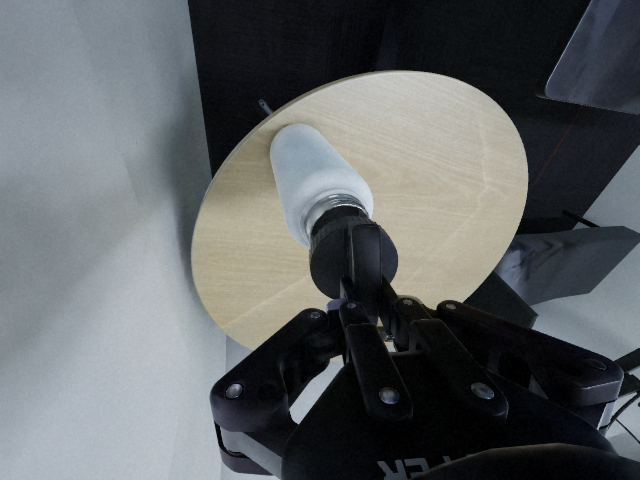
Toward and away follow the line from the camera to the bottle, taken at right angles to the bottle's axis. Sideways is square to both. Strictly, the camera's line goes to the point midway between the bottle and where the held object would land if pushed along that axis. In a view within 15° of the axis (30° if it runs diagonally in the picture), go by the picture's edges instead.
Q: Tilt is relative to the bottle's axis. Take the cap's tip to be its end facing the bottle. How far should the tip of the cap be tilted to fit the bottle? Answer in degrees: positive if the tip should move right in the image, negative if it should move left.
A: -3.8°

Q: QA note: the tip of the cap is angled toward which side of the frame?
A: Right

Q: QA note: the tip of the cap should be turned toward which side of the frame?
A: Left

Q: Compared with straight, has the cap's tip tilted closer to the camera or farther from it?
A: Farther from the camera.

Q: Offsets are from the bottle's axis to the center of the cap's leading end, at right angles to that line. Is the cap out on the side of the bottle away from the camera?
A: Yes

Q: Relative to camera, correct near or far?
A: Near

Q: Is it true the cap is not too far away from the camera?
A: No
